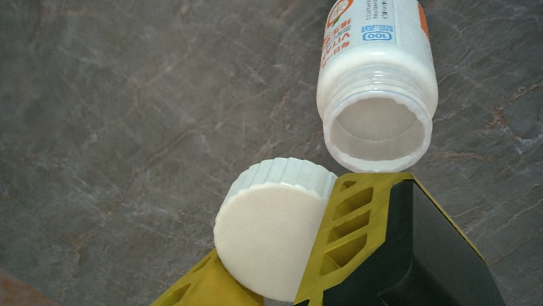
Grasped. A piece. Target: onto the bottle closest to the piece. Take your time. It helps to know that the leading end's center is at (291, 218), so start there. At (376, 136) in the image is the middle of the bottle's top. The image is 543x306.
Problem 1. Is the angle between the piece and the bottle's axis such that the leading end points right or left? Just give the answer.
right
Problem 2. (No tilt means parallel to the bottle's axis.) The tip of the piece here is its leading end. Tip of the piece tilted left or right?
Right
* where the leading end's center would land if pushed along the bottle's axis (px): (301, 149)
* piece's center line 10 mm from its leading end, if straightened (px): (288, 242)
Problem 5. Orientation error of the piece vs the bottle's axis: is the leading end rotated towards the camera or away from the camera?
away
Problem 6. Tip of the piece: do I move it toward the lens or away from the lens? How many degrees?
Toward the lens, 12.1°
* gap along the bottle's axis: 33.4 mm
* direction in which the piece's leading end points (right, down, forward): [0.21, -0.45, 0.87]
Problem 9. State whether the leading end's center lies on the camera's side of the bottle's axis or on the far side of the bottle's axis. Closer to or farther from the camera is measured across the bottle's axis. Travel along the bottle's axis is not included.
far side
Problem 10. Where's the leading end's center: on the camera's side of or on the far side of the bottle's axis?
far side
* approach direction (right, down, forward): [0.13, -0.63, 0.76]
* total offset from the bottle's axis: 26.3 mm
